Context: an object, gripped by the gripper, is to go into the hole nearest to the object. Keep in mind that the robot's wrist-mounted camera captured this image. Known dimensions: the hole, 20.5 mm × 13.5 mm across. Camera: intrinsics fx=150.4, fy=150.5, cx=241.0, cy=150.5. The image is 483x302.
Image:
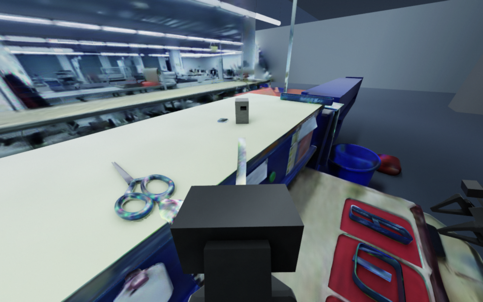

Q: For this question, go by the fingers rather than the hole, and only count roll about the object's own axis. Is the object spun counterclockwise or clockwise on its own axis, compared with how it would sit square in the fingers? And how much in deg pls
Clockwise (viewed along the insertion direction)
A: Unclear from this view: somewhere between 47° clockwise and 4° counterclockwise. A closer look or another angle would help.
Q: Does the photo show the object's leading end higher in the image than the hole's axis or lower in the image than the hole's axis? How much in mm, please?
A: Unclear from this view: probably between 3.0 mm higher and 11.0 mm lower. I'd look again from closer, or from another side.
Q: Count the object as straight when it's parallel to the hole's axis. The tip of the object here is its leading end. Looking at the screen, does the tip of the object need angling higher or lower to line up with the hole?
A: Lower
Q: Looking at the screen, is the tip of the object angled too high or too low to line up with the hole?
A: Too high
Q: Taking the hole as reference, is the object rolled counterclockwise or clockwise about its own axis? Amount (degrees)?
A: Hard to tell from this view: somewhere between 50° clockwise and 1° counterclockwise. I'd look again from closer, or from another side.
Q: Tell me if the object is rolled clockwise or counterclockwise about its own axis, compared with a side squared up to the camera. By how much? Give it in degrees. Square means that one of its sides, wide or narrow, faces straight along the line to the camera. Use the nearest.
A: Unclear from this view: somewhere between 47° clockwise and 4° counterclockwise. I'd look again from closer, or from another side.
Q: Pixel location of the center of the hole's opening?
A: (243, 108)
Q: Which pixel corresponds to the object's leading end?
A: (241, 138)
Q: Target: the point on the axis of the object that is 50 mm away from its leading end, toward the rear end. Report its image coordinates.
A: (242, 156)
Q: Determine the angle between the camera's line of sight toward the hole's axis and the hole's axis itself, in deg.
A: 14°
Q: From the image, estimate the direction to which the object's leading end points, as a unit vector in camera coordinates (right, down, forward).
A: [-0.01, -0.71, 0.71]
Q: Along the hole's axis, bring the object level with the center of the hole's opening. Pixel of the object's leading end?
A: (241, 109)
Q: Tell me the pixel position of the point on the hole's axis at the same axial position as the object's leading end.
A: (244, 136)
